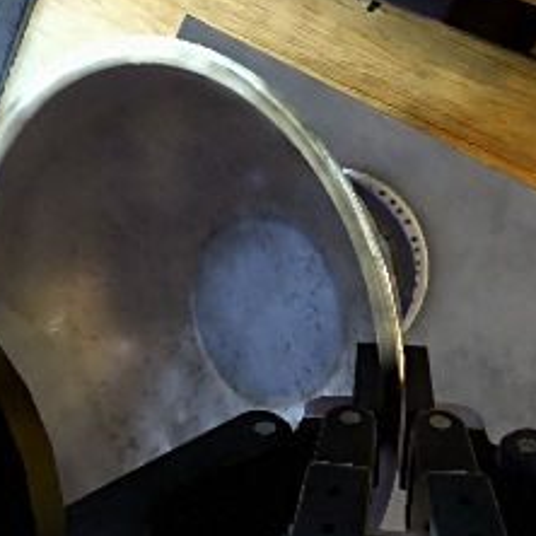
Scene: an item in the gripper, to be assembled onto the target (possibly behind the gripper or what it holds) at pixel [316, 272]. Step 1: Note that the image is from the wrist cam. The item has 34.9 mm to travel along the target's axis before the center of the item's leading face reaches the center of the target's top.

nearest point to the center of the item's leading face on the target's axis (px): (303, 284)
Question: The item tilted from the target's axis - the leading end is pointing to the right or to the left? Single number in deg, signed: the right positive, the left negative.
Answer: 23
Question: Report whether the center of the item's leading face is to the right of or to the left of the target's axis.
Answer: left
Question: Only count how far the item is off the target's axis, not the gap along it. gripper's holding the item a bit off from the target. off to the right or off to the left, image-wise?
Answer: to the left
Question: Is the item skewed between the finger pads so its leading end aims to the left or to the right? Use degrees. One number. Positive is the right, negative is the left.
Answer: 27
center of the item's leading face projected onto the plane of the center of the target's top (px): (280, 290)
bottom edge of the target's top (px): (316, 370)
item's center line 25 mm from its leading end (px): (225, 315)
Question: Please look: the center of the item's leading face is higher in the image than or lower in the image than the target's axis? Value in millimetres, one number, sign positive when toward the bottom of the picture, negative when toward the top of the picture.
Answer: 9
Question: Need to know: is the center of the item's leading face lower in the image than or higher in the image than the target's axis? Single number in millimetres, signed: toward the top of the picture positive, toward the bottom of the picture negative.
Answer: -9
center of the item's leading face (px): (262, 304)
